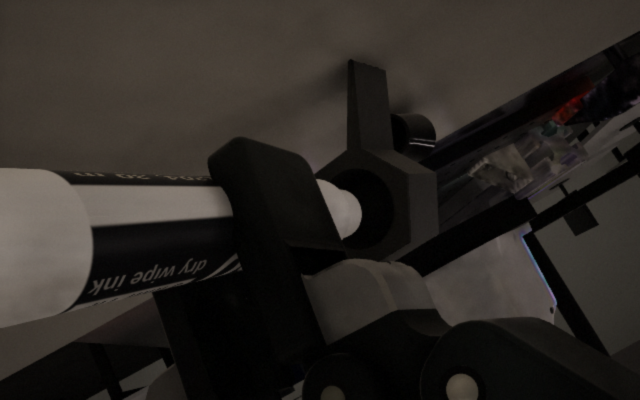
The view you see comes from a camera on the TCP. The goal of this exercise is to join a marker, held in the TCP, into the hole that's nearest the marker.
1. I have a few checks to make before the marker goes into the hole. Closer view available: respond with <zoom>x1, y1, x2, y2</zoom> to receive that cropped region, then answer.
<zoom>160, 70, 480, 390</zoom>
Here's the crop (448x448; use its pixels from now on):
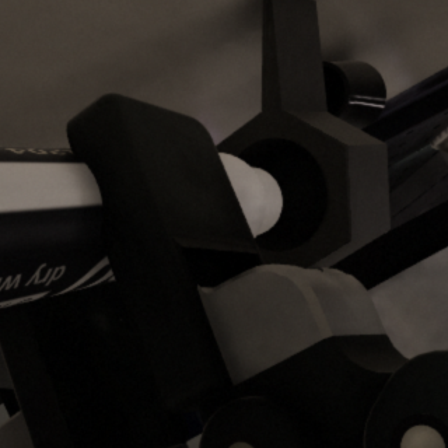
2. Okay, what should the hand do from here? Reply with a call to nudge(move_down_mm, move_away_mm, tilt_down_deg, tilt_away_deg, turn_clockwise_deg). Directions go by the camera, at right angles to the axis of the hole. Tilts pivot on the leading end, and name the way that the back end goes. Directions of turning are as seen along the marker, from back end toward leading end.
nudge(-0.6, 2.7, 1, 3, 0)
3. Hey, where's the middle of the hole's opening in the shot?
(274, 194)
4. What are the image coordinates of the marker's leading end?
(251, 201)
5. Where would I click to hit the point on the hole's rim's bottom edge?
(282, 251)
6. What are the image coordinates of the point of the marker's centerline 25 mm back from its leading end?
(181, 208)
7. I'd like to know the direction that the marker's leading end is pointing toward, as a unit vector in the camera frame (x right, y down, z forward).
[0.45, -0.02, 0.89]
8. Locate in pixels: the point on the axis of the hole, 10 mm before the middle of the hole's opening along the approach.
(250, 198)
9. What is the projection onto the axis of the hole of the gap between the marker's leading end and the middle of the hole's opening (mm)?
14.9
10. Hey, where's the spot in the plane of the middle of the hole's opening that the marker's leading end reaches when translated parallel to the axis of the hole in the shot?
(287, 196)
